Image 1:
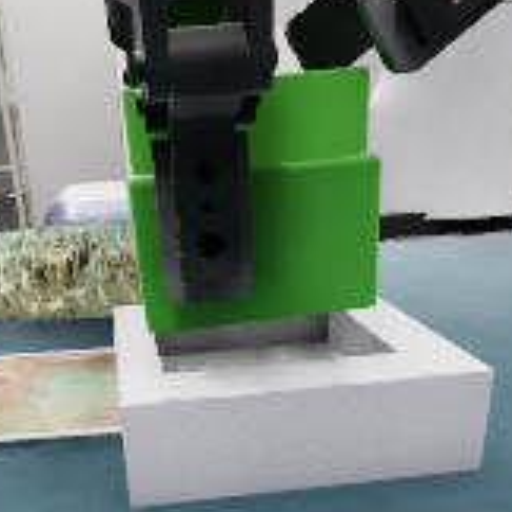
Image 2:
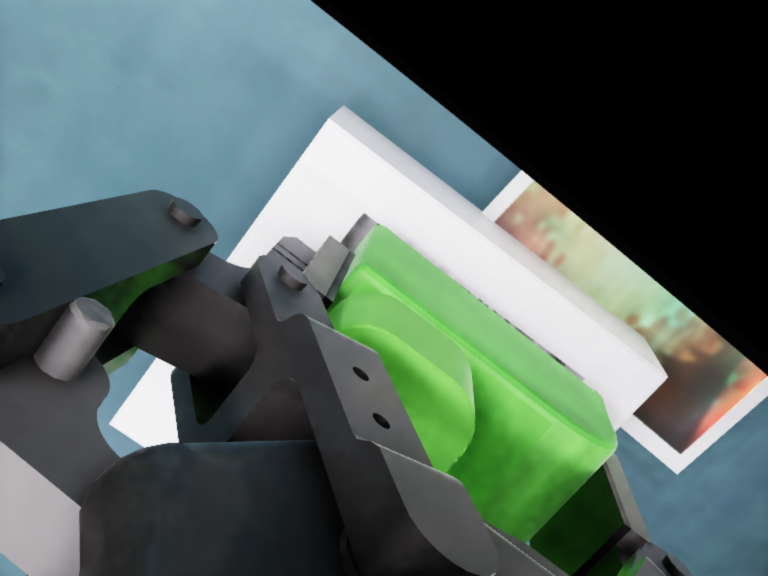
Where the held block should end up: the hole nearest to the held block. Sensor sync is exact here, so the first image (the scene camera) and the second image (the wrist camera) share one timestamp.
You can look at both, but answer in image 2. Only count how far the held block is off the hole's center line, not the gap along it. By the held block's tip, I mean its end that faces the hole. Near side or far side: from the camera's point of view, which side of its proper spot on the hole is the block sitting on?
Near side
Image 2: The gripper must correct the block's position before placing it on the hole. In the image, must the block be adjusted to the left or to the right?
To the left
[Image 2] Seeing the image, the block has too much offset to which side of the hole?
The right
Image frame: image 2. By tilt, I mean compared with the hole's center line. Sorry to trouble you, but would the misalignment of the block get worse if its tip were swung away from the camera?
Yes
